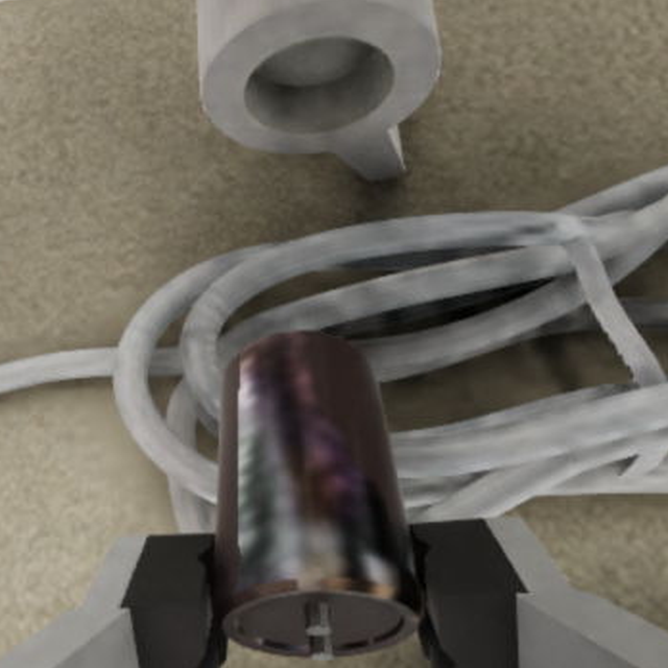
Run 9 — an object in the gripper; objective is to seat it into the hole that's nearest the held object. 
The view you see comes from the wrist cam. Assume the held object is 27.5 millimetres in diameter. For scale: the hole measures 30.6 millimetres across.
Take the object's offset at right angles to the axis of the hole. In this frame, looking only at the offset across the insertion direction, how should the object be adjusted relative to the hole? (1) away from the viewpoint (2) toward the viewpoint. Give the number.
2
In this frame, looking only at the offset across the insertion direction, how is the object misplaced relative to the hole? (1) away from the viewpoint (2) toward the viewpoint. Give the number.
1
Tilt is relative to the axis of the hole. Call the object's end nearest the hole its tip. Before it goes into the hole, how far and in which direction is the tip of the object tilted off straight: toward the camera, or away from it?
29.7° away from the camera
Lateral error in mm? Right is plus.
-9.2 mm
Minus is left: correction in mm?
9.2 mm
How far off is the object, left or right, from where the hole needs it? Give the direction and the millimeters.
9.2 mm left
